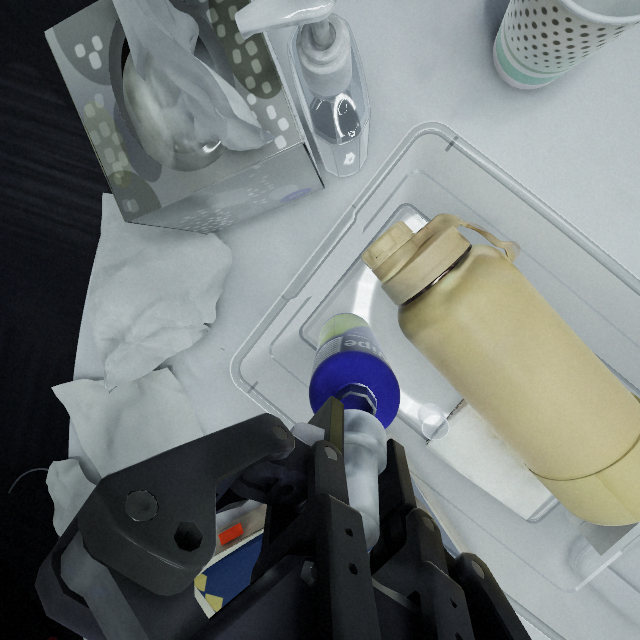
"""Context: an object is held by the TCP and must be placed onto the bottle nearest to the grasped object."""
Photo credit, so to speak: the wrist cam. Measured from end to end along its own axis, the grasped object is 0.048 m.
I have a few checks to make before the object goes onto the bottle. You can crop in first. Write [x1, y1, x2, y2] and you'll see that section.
[270, 360, 420, 510]
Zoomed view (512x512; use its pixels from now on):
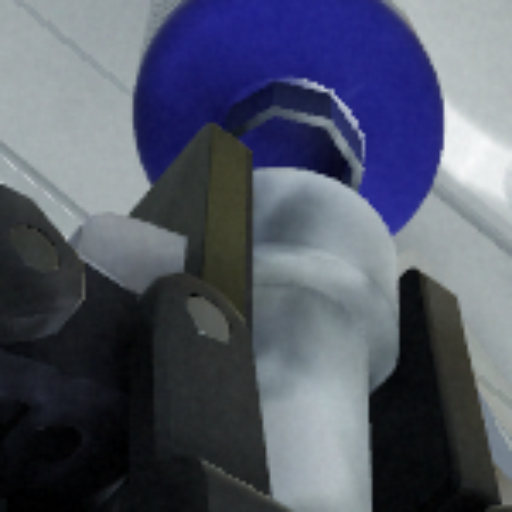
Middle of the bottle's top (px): (286, 179)
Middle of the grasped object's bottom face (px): (286, 258)
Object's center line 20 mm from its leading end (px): (276, 370)
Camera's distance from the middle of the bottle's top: 19.8 cm
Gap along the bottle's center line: 26 mm
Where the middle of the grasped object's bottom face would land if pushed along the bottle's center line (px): (290, 178)
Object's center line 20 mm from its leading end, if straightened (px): (281, 339)

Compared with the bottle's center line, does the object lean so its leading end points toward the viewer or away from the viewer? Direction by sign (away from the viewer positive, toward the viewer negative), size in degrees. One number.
-12

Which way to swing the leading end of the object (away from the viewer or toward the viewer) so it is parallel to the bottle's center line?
Away

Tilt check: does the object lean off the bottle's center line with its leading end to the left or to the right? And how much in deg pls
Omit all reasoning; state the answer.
1° right

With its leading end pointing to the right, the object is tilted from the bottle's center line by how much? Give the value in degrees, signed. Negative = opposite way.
1

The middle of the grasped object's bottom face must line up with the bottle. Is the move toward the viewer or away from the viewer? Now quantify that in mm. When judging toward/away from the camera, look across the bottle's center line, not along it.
0 mm
